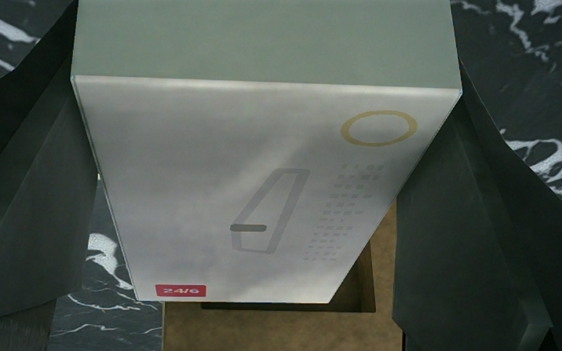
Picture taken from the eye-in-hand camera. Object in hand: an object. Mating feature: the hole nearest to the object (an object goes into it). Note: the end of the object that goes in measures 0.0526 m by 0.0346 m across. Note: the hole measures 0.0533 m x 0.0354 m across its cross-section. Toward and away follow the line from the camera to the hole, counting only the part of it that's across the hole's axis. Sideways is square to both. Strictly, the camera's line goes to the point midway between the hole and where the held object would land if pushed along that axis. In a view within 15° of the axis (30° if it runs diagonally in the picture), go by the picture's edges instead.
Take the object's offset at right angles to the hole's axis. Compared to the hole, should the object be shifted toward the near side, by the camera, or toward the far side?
Toward the far side, 10 mm.

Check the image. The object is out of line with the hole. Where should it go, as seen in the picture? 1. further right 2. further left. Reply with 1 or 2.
1

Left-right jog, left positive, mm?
-16 mm

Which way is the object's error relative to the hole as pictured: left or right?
Left

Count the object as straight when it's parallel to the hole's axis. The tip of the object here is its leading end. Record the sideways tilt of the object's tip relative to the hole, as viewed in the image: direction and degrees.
Right, 3°

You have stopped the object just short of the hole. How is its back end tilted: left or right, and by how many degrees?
Left, 3°

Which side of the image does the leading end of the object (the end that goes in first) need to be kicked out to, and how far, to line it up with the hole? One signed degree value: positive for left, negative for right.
3°

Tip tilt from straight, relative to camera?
2° away from the camera.

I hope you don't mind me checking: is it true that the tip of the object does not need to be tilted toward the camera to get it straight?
No
